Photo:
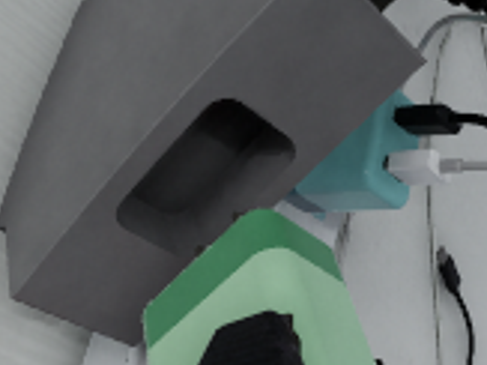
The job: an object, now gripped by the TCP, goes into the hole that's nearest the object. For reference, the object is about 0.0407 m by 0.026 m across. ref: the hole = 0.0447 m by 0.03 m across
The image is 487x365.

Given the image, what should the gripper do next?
Tilt the object's back end 5.8° to the right, pivoting on its leading end. Then push it straight in.
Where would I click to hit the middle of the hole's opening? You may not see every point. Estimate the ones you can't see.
[205, 183]
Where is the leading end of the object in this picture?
[223, 234]
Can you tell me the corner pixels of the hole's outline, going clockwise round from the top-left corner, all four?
[223, 89], [305, 149], [191, 263], [105, 219]
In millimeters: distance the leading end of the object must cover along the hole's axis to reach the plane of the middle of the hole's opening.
20.7 mm
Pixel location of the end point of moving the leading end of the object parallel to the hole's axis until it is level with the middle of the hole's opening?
[202, 183]
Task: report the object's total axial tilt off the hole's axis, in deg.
5.8
